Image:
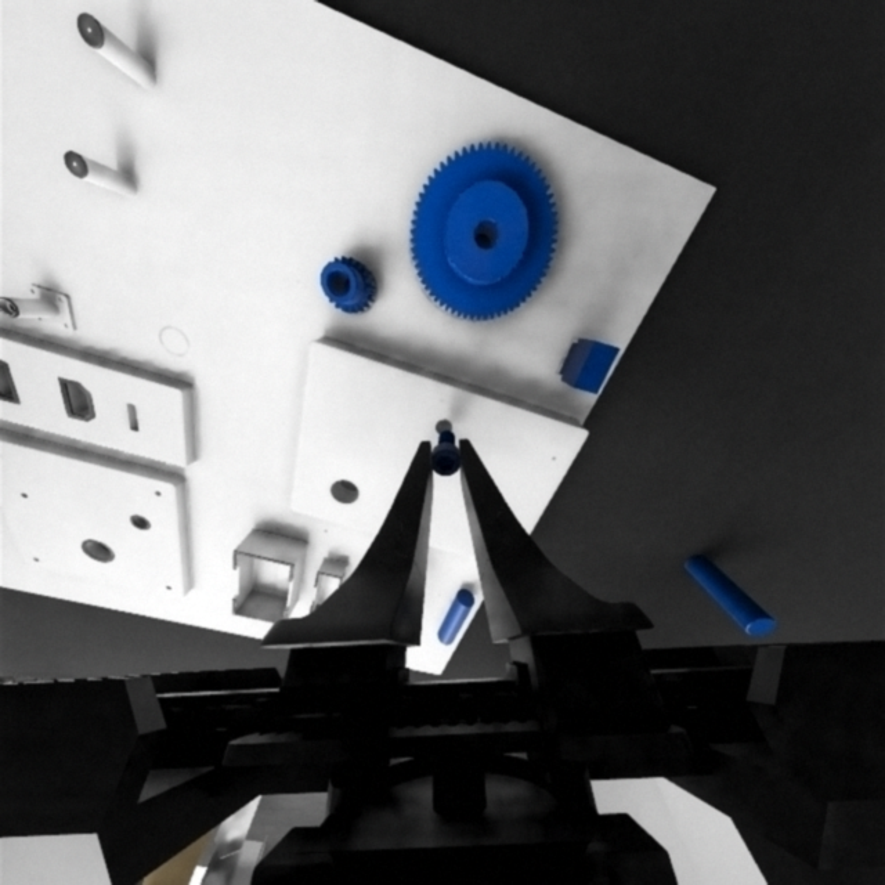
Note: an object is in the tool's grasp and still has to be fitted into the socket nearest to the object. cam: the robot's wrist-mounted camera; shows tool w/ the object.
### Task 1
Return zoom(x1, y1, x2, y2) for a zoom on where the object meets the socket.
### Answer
zoom(380, 370, 520, 510)
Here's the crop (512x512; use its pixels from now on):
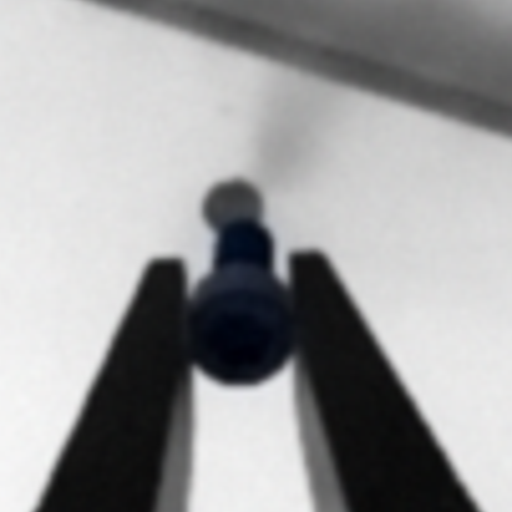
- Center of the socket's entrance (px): [233, 208]
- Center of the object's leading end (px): [244, 244]
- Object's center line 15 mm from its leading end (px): [242, 290]
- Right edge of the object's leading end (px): [274, 244]
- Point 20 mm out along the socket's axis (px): [232, 265]
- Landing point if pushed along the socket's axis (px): [244, 221]
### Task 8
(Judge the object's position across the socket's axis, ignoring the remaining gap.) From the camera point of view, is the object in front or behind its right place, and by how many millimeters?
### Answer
Behind, 2 mm
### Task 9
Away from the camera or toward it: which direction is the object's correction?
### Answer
Toward the camera.
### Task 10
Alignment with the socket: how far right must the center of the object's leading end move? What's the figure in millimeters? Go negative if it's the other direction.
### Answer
-2
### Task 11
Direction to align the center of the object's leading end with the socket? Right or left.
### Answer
Left
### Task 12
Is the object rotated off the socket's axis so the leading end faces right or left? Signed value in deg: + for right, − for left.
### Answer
1
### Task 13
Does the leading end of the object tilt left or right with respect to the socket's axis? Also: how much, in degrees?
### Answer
1 degree right
